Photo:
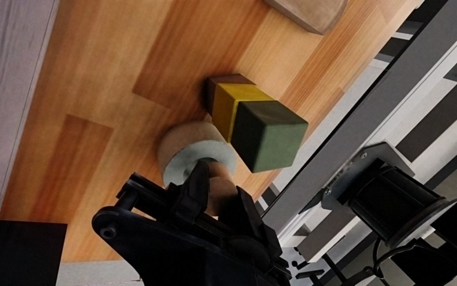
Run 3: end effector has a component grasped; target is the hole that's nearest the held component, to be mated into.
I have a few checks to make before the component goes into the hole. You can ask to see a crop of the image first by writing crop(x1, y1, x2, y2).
crop(160, 140, 260, 240)
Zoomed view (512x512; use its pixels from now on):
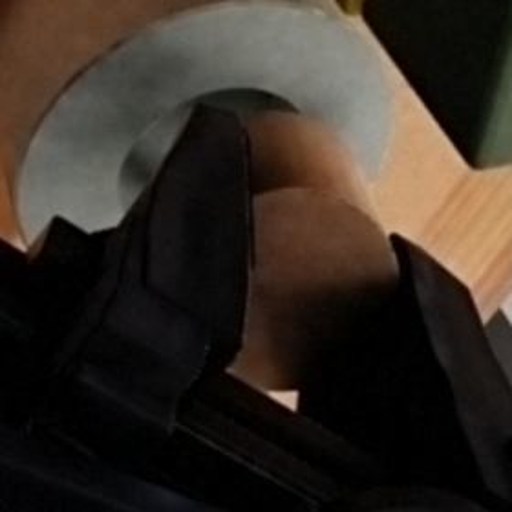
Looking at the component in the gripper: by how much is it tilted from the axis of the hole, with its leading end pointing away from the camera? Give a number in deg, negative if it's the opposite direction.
24
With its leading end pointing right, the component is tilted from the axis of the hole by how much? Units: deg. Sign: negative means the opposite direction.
8
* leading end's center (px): (271, 199)
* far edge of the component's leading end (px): (303, 278)
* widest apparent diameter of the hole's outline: 203 px
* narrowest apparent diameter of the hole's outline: 141 px
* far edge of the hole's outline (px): (247, 228)
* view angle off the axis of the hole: 46 deg
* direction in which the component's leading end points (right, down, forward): [-0.14, -0.25, 0.96]
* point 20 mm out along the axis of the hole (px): (260, 260)
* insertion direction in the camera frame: [-0.40, -0.54, 0.74]
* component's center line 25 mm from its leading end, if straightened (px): (335, 325)
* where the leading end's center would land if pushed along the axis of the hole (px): (250, 157)
